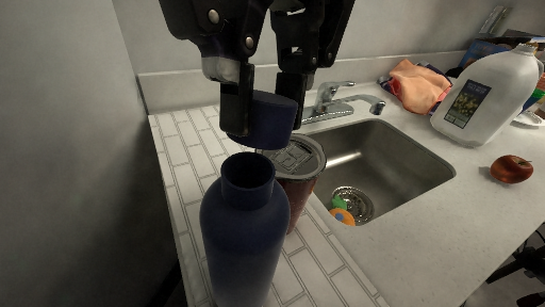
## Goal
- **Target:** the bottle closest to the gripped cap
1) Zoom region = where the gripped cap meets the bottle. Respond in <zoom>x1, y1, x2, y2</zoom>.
<zoom>170, 50, 350, 230</zoom>
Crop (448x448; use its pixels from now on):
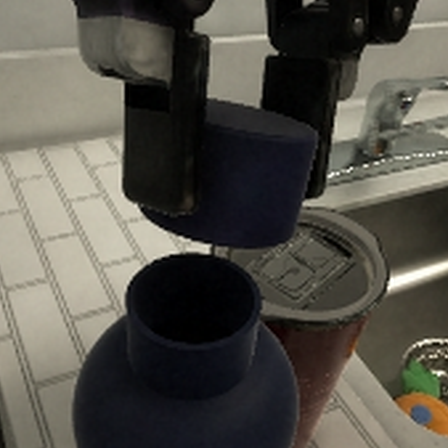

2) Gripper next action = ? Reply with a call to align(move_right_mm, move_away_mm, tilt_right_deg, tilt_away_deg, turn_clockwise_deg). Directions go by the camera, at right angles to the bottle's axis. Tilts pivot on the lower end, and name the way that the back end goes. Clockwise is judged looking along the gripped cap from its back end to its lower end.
align(-4.6, -13.6, -6, -17, 0)
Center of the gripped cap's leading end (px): (217, 217)
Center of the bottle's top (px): (194, 296)
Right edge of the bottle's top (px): (262, 301)
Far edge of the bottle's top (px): (198, 252)
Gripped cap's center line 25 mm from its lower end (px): (235, 124)
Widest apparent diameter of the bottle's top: 137 px
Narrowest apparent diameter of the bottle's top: 97 px
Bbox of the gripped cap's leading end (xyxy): [137, 190, 294, 250]
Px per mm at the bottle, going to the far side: 2.7
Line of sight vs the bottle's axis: 45 degrees
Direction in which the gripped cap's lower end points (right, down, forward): [-0.20, 0.90, 0.39]
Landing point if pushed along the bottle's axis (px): (213, 264)
